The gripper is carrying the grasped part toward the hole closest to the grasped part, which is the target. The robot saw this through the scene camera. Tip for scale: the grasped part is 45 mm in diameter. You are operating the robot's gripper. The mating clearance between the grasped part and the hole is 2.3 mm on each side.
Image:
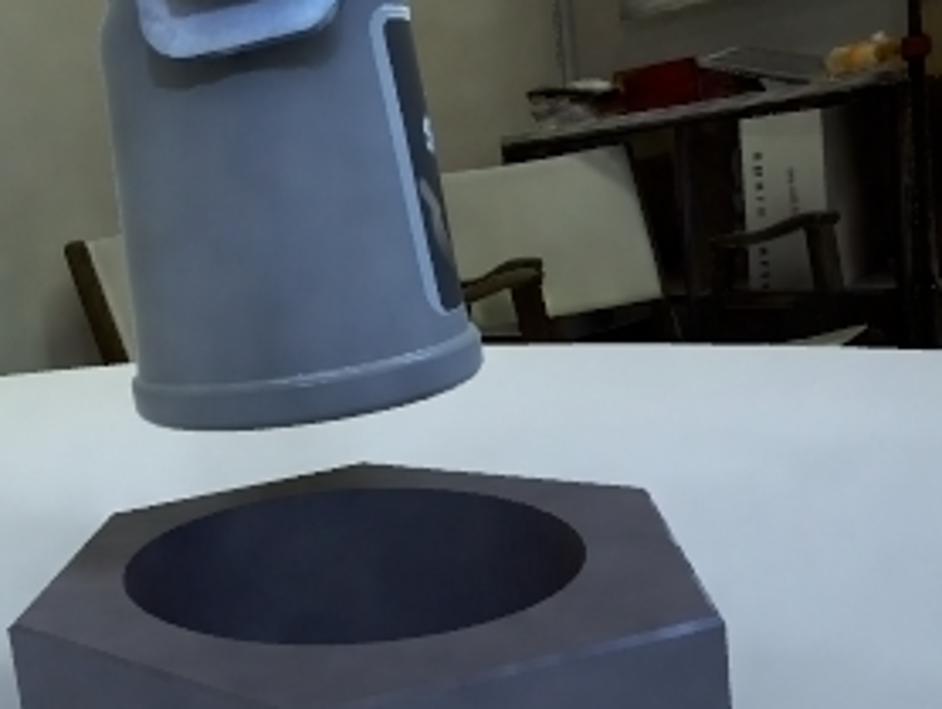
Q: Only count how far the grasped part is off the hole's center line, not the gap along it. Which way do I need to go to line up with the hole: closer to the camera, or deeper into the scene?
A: Closer to the camera.

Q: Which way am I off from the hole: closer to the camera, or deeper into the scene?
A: Deeper into the scene.

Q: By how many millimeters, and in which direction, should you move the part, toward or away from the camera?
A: 25 mm toward the camera

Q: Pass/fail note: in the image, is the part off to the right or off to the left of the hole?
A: Off to the left

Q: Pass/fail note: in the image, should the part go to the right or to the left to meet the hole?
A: To the right

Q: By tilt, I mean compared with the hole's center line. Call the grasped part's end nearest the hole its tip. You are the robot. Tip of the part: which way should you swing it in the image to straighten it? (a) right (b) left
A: b

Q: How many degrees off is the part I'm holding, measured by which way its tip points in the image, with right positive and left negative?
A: 2°

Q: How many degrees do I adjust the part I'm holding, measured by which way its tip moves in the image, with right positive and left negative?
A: -2°
